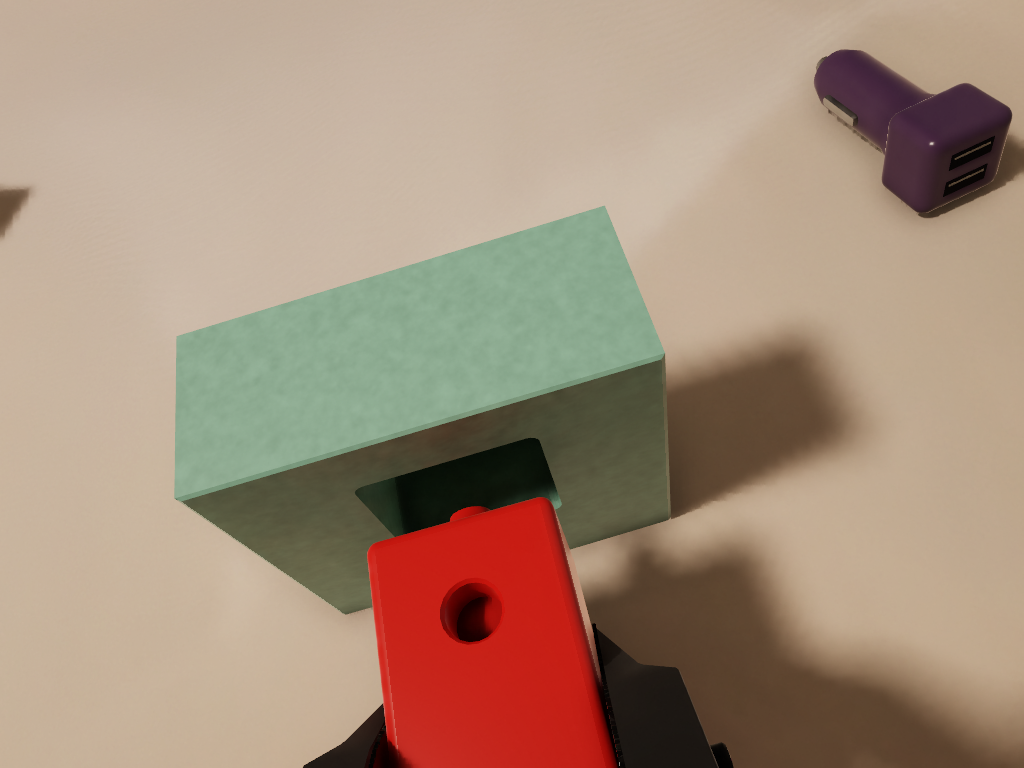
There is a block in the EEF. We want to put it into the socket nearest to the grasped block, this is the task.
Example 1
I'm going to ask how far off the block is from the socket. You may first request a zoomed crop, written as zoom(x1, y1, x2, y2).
zoom(170, 258, 680, 768)
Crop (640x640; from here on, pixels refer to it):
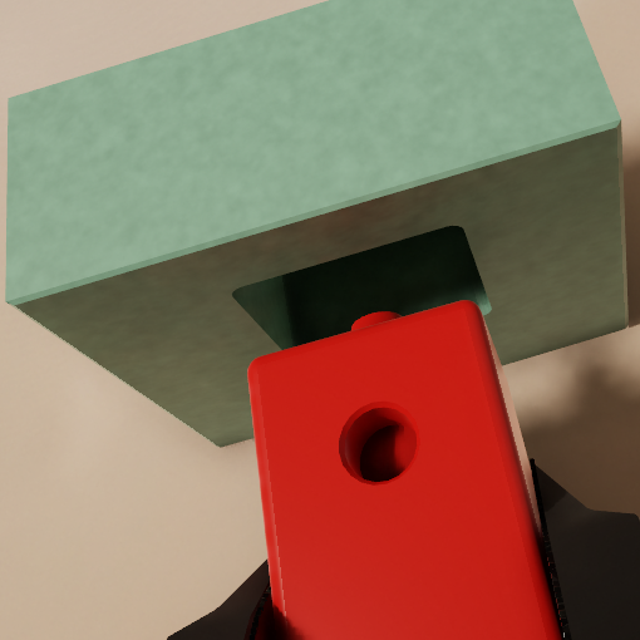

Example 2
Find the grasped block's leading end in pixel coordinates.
(376, 318)

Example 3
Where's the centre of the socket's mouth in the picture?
(372, 303)

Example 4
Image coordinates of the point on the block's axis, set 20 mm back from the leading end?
(399, 437)

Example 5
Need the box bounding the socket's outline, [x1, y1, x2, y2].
[227, 222, 493, 369]

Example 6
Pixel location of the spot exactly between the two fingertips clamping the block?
(423, 502)

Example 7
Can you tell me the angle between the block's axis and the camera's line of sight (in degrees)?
65.1

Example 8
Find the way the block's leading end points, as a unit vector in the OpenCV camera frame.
[-0.20, -0.81, 0.55]

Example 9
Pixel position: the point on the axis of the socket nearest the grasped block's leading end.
(376, 324)

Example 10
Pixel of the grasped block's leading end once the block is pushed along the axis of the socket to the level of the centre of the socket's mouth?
(371, 296)

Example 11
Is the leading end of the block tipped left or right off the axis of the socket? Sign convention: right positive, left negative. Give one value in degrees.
0.8

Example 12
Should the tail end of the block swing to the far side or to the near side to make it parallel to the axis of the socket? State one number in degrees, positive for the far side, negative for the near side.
1.0

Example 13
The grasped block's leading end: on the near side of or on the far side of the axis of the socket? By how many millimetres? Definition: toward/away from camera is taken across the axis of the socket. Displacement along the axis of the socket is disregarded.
2 mm to the near side
